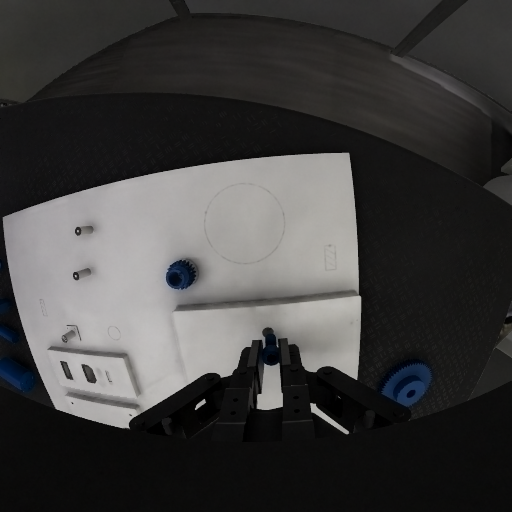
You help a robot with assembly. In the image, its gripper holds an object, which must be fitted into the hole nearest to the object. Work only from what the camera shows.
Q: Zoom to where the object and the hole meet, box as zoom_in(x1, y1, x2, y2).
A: zoom_in(220, 290, 320, 390)
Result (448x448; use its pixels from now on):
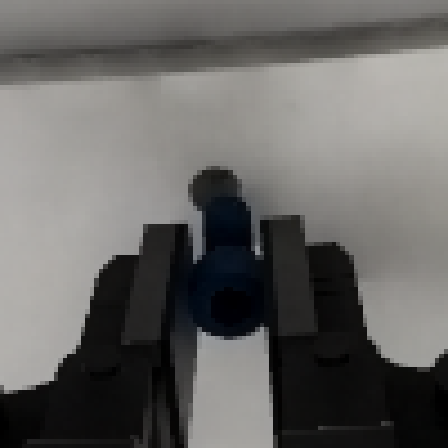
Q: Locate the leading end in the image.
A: [226, 213]
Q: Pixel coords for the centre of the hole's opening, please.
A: [215, 191]
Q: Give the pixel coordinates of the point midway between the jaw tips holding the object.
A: [228, 292]
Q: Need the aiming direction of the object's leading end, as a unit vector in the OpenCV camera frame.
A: [0.03, -0.22, 0.97]
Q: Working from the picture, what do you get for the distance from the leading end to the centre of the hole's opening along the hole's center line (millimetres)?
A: 1 mm
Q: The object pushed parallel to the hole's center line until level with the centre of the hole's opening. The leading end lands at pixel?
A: [226, 212]
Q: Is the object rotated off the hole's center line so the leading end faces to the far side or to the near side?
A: Near side
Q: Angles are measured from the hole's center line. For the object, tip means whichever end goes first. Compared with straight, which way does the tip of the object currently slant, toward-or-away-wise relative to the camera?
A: Toward the camera
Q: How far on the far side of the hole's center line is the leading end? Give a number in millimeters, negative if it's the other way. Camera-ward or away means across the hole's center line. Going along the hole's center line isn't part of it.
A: +4
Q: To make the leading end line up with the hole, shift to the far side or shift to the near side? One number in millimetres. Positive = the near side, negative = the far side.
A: +4
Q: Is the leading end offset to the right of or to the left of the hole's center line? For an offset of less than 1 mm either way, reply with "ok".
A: Right
